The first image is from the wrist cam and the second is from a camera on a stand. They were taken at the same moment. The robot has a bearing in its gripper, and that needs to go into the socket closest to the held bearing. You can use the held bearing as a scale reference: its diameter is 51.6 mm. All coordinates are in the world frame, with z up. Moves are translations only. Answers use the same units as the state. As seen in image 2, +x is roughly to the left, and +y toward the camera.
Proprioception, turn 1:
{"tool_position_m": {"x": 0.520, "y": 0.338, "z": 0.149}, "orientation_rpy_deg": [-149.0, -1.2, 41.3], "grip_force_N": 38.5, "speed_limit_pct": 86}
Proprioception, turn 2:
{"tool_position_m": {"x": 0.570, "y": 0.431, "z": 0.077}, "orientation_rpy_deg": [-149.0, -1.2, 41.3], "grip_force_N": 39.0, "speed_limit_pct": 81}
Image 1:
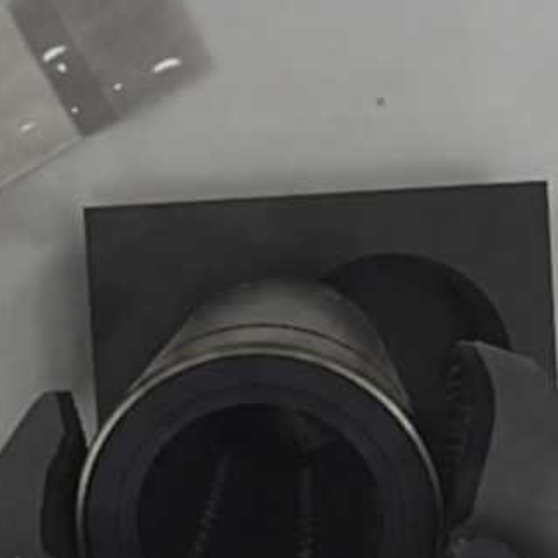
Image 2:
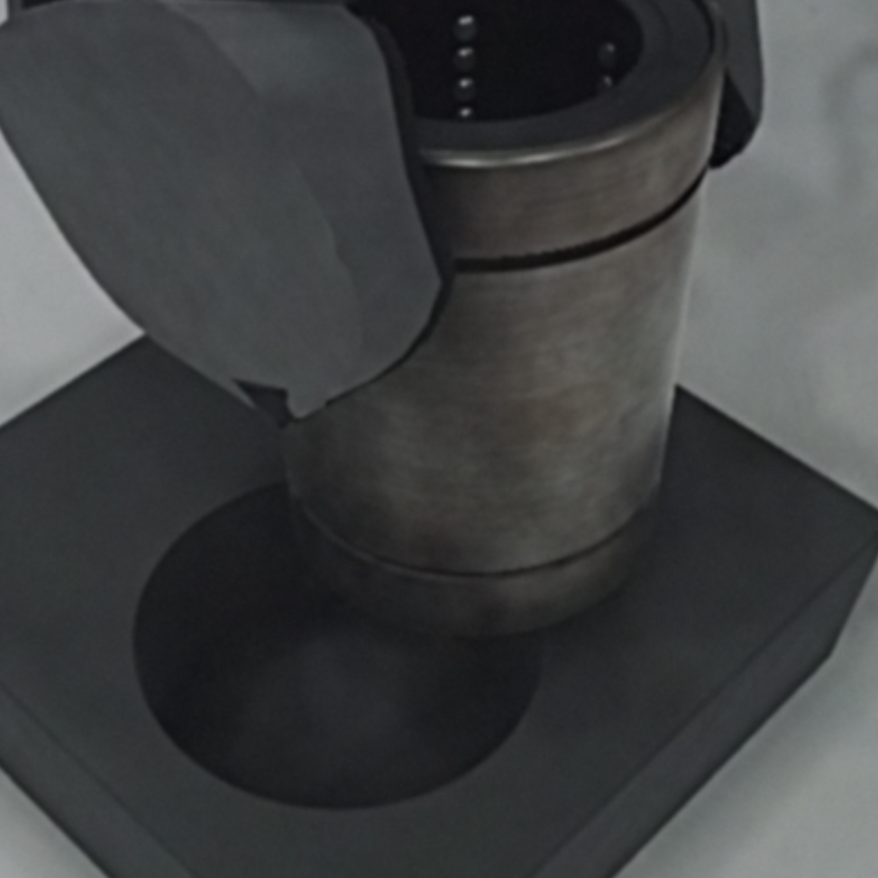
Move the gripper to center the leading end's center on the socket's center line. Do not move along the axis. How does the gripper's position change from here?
{"x": 0.019, "y": 0.020, "z": 0.000}
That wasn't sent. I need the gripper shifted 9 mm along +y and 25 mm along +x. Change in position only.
{"x": 0.025, "y": 0.009, "z": 0.000}
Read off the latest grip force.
39.0 N
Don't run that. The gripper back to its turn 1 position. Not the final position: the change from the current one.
{"x": -0.050, "y": -0.093, "z": 0.072}
